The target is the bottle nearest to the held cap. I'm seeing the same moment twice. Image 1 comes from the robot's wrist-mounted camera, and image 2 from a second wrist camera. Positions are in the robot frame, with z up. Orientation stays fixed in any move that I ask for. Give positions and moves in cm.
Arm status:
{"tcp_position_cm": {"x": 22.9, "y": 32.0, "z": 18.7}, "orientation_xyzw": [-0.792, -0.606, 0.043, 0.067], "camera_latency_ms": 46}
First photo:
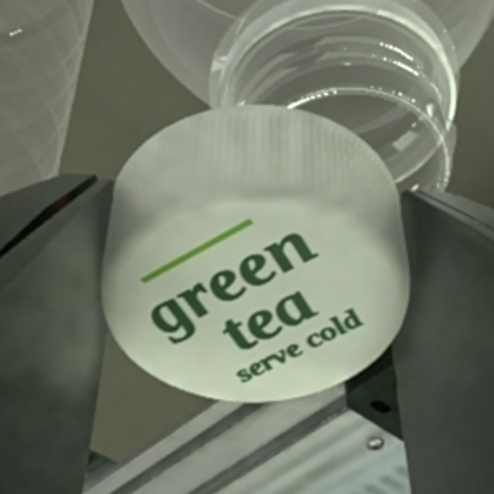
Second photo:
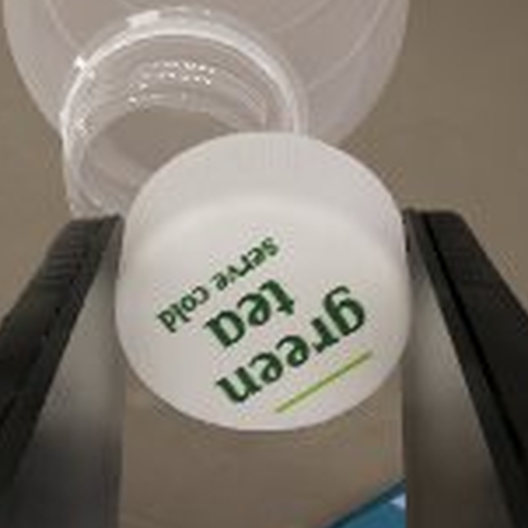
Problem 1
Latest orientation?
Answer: [-0.792, -0.606, 0.043, 0.067]

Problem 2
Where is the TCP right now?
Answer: {"x": 22.9, "y": 32.0, "z": 18.7}

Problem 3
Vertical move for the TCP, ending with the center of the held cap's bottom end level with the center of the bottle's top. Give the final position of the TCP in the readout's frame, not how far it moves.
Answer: {"x": 22.9, "y": 32.0, "z": 17.6}
